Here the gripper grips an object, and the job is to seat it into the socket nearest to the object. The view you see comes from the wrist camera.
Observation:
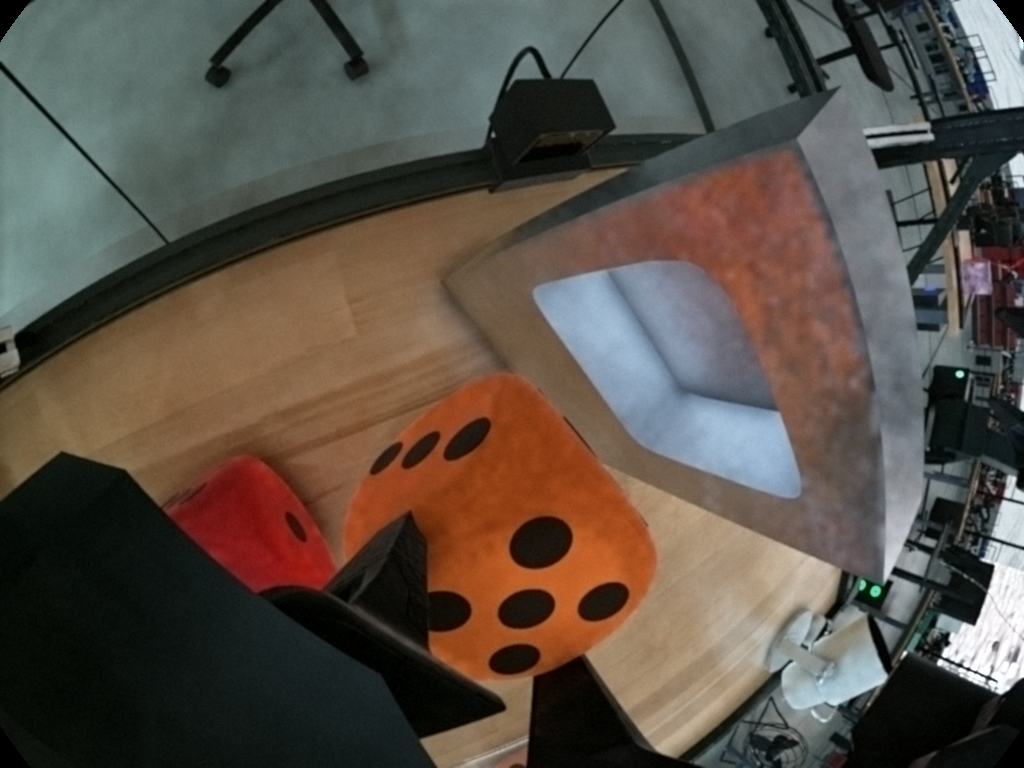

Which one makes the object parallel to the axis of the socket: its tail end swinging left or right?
Right

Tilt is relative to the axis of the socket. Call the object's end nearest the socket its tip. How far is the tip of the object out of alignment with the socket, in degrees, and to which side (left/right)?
9 degrees, right

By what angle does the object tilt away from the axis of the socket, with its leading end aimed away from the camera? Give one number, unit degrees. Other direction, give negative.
-11

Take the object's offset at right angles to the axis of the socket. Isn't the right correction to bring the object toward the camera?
Yes

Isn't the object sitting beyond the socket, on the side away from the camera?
Yes

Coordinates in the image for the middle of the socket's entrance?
(661, 387)

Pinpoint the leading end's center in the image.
(592, 456)

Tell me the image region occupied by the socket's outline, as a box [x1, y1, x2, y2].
[522, 250, 808, 507]

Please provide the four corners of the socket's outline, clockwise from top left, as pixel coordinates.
(522, 287), (708, 250), (808, 507), (637, 446)

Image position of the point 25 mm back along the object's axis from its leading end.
(535, 500)

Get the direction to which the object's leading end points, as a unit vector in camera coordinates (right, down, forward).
[0.78, -0.62, -0.01]

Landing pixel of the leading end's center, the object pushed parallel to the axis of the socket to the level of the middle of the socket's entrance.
(636, 407)

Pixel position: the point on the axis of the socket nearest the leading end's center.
(611, 445)

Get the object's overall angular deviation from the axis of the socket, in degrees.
14
